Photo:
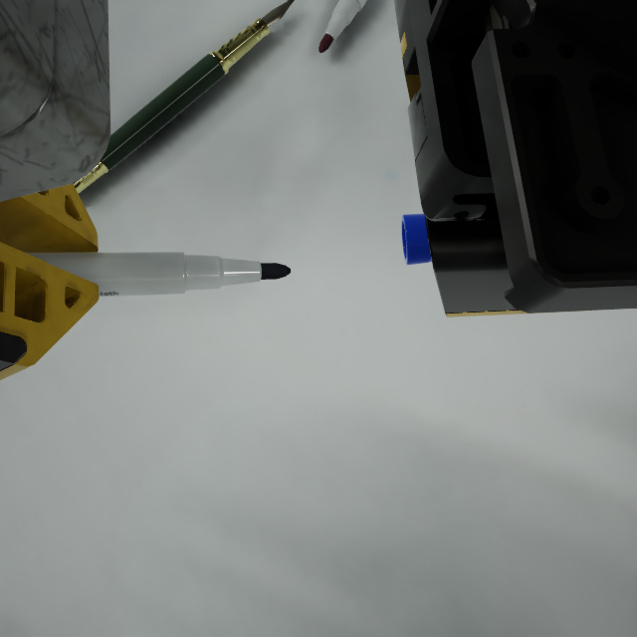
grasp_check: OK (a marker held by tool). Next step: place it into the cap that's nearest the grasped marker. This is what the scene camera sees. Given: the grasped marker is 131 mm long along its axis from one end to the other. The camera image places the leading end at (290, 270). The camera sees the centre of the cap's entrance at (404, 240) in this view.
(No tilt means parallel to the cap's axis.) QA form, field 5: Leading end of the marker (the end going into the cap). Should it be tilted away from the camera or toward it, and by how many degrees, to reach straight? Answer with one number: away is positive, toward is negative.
-15.3°
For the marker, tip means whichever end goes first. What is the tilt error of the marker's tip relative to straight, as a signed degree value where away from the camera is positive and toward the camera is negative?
+15.3°
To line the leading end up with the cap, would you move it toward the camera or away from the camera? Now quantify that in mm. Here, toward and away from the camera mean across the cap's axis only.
Unclear from this view: probably between 6.0 mm toward and 8.0 mm away. A closer look or another angle would help.
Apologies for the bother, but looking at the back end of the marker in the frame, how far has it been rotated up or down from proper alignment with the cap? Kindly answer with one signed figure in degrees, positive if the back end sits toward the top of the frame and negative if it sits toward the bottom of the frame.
+4.4°
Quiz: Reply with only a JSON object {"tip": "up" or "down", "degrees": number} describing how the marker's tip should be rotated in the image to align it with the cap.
{"tip": "up", "degrees": 4.4}
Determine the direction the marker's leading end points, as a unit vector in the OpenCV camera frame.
[0.97, -0.04, 0.22]
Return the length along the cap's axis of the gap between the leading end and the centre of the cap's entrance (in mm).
32.0 mm
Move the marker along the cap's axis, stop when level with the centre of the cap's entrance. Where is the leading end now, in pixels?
(405, 259)
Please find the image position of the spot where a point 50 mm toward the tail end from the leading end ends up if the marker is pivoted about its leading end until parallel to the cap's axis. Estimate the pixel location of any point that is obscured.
(114, 287)
